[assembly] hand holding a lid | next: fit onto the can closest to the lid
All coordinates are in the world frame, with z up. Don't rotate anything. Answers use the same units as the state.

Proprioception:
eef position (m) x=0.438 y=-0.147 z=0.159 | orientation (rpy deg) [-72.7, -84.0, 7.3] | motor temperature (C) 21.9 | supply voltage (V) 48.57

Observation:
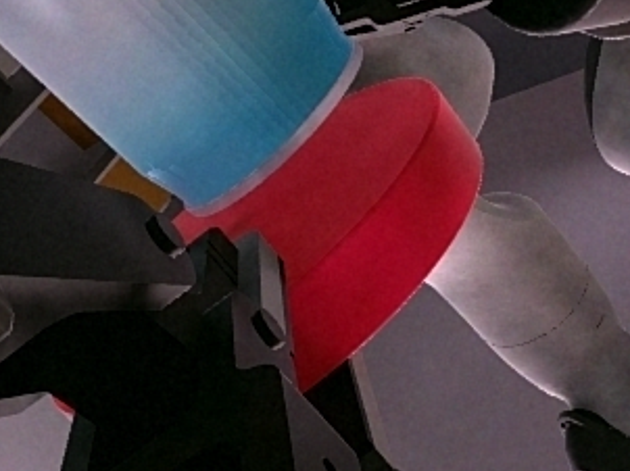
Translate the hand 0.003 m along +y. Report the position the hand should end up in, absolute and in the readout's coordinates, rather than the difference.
x=0.438 y=-0.144 z=0.159
